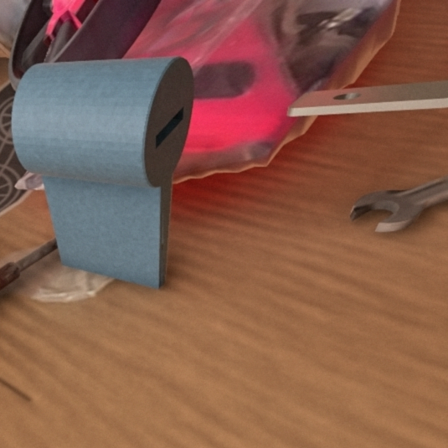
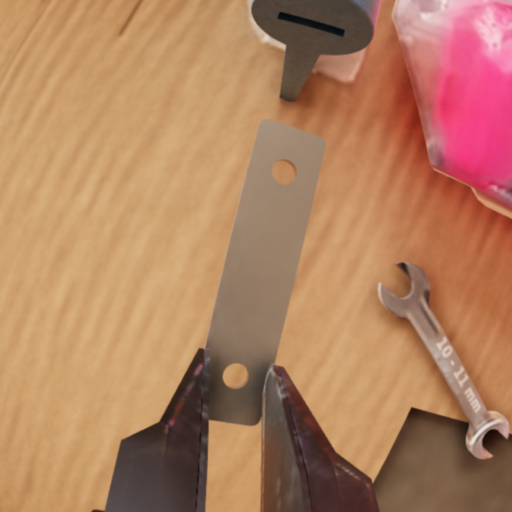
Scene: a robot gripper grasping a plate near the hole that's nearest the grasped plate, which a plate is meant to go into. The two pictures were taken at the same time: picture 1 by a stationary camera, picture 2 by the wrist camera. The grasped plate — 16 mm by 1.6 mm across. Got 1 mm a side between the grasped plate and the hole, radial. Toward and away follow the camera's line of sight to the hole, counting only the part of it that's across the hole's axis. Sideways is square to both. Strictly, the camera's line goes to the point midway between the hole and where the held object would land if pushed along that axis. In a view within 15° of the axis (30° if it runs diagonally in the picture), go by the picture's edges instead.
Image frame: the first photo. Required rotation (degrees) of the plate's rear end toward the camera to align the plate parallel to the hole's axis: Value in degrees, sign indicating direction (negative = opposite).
-0.7

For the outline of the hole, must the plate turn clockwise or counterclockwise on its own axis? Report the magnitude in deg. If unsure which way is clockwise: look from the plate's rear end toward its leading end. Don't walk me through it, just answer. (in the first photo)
Counterclockwise, 10.9 degrees

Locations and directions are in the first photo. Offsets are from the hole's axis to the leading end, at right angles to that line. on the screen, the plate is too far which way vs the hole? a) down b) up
b

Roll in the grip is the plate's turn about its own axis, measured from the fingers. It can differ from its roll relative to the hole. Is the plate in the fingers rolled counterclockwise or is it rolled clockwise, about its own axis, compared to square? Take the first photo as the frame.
Clockwise

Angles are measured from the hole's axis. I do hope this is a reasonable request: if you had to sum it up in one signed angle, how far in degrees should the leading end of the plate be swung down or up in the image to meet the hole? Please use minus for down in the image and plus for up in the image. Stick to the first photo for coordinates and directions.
+3.9°

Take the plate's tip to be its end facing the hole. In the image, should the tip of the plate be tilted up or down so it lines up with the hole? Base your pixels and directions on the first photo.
up
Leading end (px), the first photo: [295, 104]
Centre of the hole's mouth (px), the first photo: [169, 127]
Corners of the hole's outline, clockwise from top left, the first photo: [183, 105], [183, 118], [155, 149], [155, 136]
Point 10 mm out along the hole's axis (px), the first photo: [202, 128]
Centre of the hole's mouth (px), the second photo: [311, 23]
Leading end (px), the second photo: [294, 128]
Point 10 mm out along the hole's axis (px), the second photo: [303, 53]
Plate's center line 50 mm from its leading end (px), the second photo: [242, 344]
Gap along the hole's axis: 32.9 mm
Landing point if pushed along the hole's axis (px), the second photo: [324, 16]
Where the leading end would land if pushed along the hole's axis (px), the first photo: [174, 103]

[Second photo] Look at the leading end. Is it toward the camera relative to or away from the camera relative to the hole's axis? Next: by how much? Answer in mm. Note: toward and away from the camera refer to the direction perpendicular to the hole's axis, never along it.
Toward, 5.2 mm

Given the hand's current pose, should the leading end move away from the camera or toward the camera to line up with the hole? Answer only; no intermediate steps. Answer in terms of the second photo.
Away
